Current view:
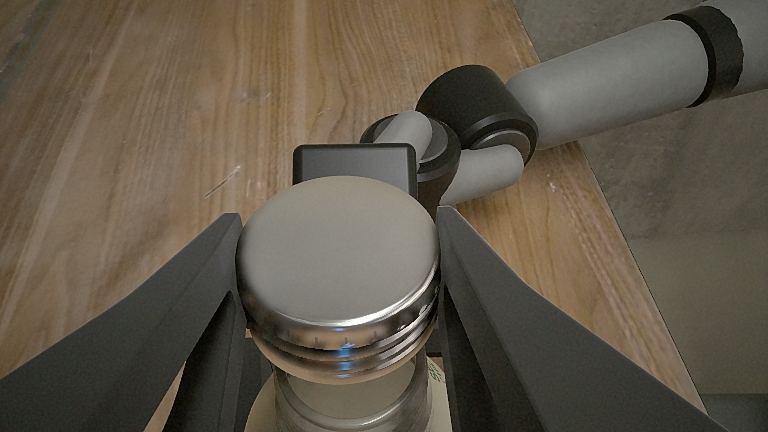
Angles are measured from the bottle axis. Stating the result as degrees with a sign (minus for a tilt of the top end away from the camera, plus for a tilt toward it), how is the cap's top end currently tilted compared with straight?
-3°
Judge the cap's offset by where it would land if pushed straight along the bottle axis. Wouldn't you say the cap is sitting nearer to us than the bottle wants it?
No
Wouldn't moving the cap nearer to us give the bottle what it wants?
Yes
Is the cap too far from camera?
Yes
